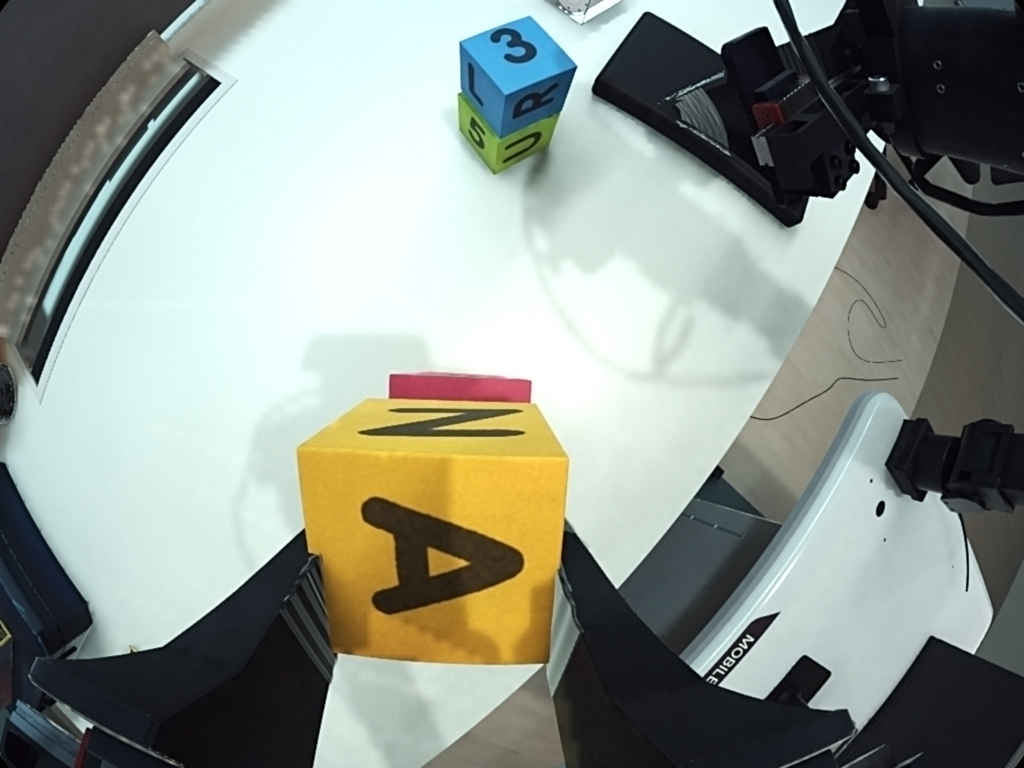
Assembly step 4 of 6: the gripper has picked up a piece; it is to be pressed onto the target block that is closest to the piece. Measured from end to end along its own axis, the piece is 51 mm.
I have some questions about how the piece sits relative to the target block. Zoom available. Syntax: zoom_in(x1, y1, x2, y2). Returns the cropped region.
zoom_in(250, 280, 580, 610)
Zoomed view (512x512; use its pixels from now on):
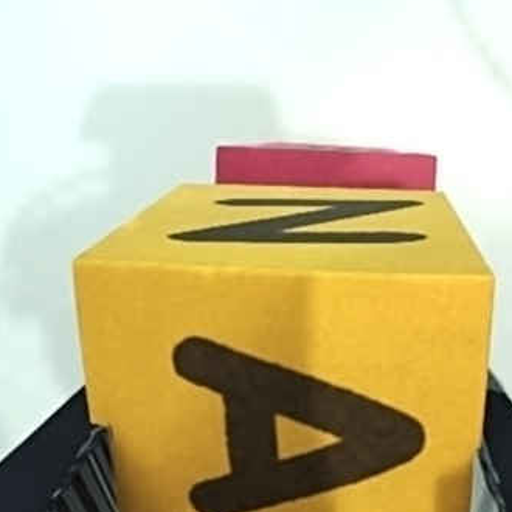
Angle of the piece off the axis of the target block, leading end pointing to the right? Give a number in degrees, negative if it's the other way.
1
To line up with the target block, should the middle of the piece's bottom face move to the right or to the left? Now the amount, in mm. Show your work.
Leading end at (310, 312), target block at (322, 261)
Gap along the axis ≈ 24.5 mm
Pushed straight on, it lands at (316, 285)
Its miss has a component of 6.3 px to the left
Scale that way ≈ 4.42 px/mm
Offset = 6.3 / 4.42 = 1.4 mm
So: right, 1.4 mm
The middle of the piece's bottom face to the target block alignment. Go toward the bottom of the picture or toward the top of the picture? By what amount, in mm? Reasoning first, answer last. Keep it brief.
Leading end at (310, 312), target block at (322, 261)
Gap along the axis ≈ 24.5 mm
Pushed straight on, it lands at (316, 285)
Its miss has a component of 24.0 px toward the bottom of the picture
Scale that way ≈ 4.33 px/mm
Offset = 24.0 / 4.33 = 5.5 mm
So: up, 5.5 mm
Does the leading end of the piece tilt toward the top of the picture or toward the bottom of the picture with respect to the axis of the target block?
up
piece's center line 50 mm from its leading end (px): (280, 456)
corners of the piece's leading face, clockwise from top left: (181, 182), (445, 190), (431, 424), (193, 415)
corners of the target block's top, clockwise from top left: (214, 144), (438, 154), (427, 370), (212, 361)
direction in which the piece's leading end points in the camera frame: [-0.06, -0.14, 0.99]
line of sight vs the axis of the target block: 10°
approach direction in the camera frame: [-0.08, -0.03, 1.00]
